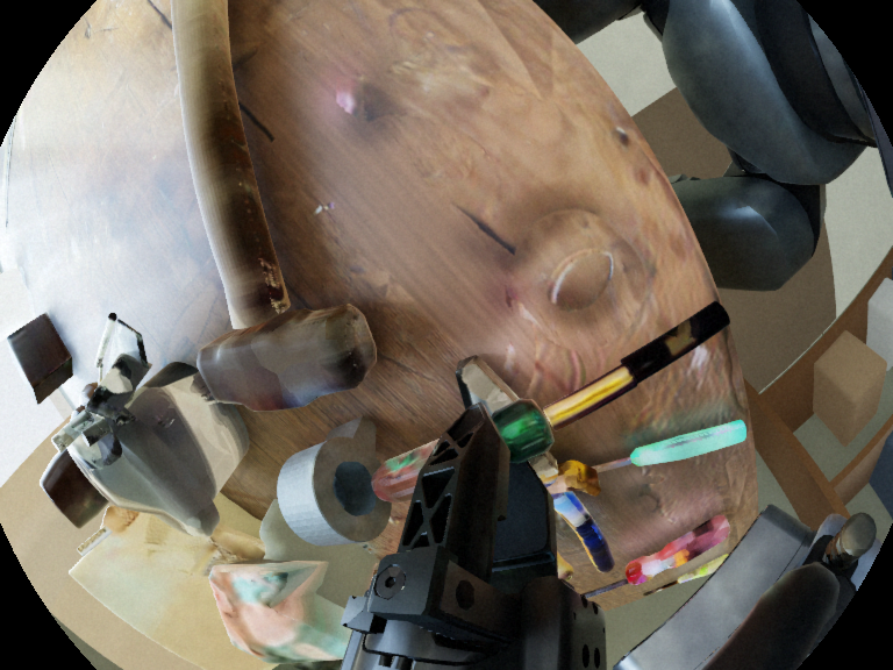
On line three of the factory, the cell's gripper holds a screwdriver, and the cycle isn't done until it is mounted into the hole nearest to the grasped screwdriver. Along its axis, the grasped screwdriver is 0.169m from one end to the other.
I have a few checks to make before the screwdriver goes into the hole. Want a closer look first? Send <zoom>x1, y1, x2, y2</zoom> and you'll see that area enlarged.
<zoom>280, 410, 440, 570</zoom>
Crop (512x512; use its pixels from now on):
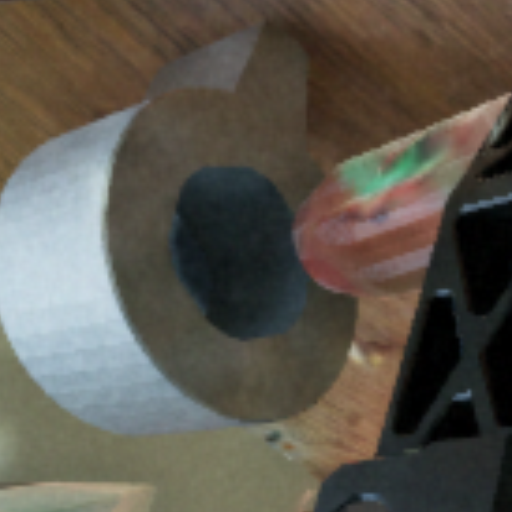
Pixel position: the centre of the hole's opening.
[244, 251]
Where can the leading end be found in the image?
[325, 246]
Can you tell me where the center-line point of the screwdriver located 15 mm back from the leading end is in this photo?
[403, 218]
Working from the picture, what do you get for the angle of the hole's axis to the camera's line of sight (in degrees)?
47
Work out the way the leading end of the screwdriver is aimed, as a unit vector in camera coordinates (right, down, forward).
[-0.83, 0.48, 0.27]
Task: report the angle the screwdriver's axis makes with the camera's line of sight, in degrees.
53
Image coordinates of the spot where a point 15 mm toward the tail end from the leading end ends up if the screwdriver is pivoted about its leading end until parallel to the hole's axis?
[403, 224]
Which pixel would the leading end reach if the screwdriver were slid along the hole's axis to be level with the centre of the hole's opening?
[305, 252]
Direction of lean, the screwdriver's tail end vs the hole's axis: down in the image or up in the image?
up
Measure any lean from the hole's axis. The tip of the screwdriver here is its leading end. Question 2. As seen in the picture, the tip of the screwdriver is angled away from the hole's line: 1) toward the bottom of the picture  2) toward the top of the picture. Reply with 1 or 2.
1
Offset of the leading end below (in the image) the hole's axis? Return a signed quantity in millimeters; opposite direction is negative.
3
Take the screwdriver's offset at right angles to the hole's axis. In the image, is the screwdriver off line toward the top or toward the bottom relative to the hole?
Toward the bottom
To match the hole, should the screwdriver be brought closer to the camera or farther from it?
Closer
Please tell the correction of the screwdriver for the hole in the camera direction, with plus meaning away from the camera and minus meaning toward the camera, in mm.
-13 mm
